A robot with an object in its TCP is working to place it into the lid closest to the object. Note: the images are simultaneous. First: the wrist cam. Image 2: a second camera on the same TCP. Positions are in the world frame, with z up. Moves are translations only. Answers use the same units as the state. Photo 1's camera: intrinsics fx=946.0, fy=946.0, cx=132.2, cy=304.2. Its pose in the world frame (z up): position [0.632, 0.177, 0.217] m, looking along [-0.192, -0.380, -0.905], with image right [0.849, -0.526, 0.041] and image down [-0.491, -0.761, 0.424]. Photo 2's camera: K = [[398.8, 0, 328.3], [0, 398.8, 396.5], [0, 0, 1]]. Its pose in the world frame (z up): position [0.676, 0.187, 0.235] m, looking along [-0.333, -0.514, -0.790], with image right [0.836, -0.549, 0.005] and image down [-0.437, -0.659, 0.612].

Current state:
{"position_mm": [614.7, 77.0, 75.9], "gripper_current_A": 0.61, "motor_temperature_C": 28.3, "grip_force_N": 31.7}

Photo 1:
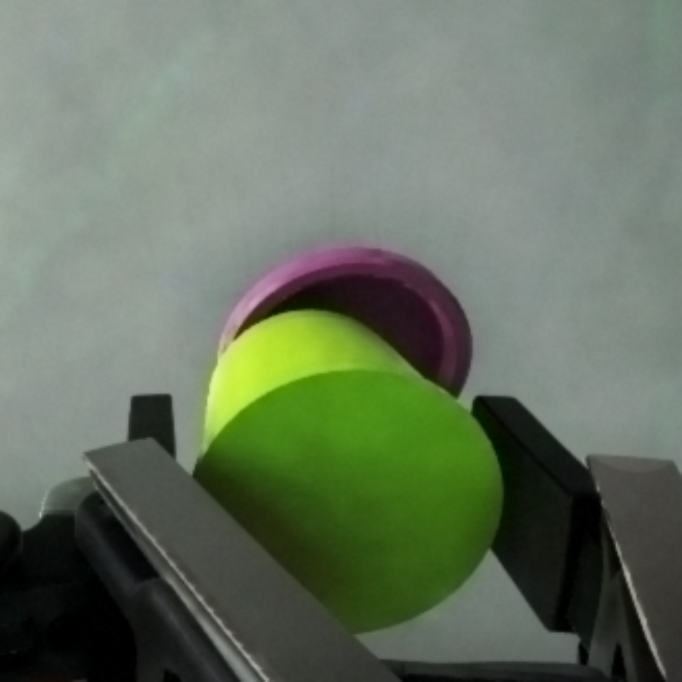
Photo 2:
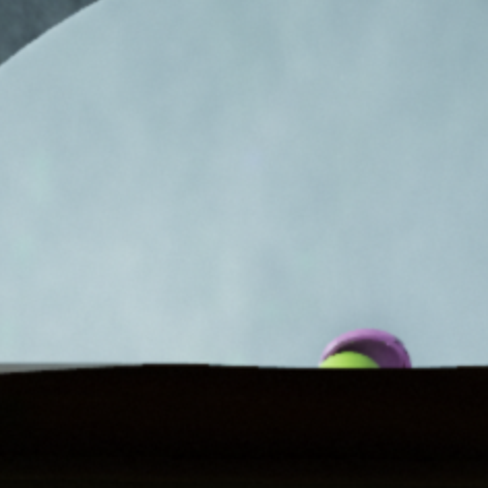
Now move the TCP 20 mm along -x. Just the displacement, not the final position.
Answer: [-20.0, 0.0, 0.0]
